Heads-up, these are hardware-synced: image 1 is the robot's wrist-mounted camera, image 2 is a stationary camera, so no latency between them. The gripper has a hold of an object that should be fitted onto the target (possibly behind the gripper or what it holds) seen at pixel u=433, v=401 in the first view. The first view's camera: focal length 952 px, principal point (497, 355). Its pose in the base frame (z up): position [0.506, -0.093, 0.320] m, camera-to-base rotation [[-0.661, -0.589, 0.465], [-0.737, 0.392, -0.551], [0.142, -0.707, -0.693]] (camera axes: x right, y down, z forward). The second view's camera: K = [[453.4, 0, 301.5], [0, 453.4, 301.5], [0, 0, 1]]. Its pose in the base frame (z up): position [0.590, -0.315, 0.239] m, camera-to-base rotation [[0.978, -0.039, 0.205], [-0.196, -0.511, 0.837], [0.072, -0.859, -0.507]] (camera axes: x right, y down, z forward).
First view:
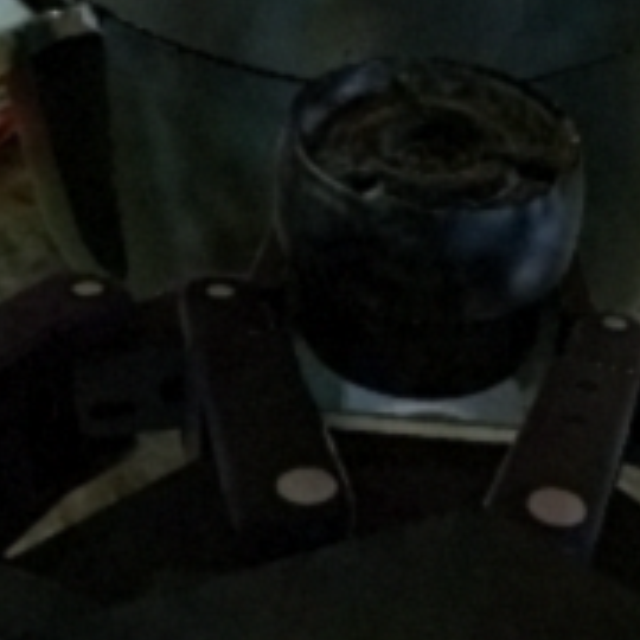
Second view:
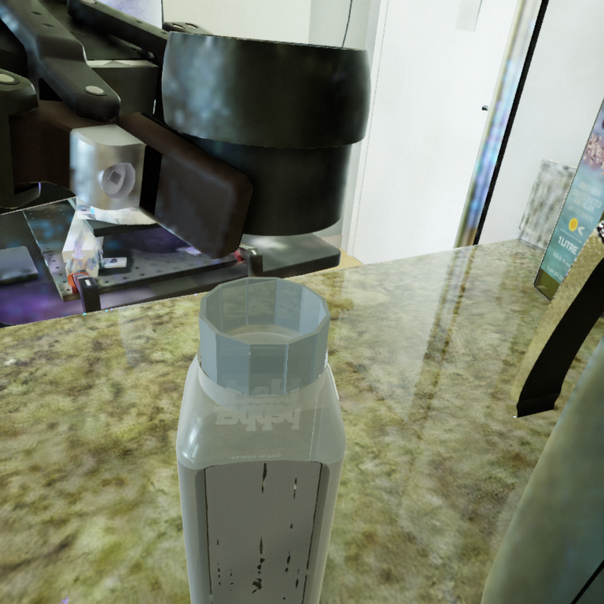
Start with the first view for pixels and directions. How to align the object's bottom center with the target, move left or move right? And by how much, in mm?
5.2 mm right
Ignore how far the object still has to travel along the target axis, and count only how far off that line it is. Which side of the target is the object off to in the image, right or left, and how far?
Left, 5.2 mm
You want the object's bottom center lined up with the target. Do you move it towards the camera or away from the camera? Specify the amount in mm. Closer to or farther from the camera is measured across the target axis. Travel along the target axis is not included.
5.8 mm away
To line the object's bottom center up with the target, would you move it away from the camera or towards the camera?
away
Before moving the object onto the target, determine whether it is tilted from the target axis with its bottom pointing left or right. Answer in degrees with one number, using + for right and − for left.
+1
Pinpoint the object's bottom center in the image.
(419, 316)
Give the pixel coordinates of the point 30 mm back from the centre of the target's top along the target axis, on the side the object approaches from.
(448, 300)
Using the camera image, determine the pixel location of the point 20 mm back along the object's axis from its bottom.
(427, 234)
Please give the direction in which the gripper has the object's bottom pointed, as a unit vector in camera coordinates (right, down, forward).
[-0.13, 0.71, 0.69]
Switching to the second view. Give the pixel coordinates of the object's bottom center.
(263, 206)
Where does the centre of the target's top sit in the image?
(265, 306)
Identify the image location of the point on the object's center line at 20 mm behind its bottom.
(266, 135)
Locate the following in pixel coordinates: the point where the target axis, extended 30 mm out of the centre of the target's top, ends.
(268, 215)
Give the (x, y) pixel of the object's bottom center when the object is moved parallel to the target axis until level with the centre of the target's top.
(260, 294)
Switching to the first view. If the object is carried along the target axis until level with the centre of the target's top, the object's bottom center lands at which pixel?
(407, 418)
